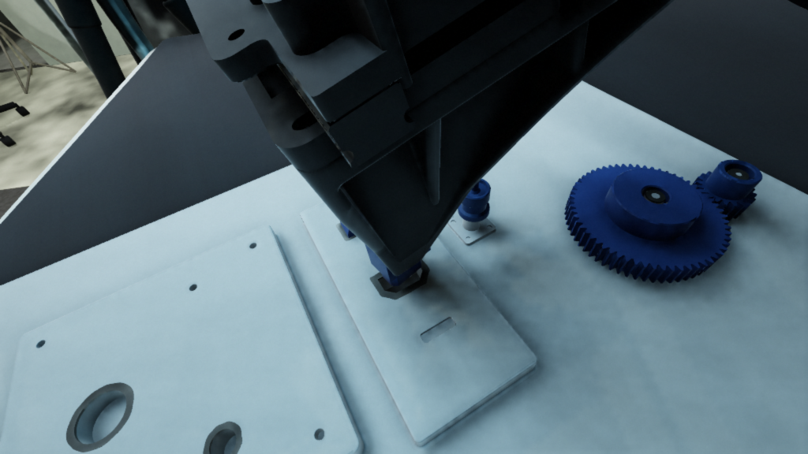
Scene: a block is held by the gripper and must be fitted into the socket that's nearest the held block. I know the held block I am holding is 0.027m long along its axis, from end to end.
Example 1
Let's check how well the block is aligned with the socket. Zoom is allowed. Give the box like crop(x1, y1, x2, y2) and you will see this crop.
crop(340, 220, 440, 320)
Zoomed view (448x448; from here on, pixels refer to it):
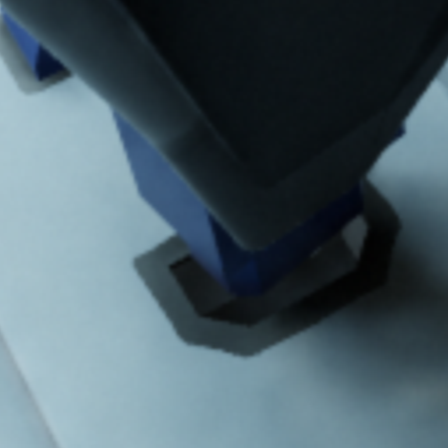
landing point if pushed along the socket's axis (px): (288, 242)
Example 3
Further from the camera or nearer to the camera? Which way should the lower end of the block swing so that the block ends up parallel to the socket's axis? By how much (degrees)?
0 deg
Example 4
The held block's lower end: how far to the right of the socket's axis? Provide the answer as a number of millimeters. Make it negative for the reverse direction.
1.3
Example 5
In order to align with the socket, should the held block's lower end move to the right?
no
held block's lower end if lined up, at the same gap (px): (274, 242)
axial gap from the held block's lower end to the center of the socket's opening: 2.9 mm
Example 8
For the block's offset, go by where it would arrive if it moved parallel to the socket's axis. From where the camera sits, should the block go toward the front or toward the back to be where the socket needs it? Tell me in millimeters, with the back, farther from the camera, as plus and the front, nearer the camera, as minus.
-1.4 mm
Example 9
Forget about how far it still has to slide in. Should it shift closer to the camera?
Yes
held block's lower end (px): (285, 226)
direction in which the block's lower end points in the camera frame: [0.11, 0.62, 0.78]
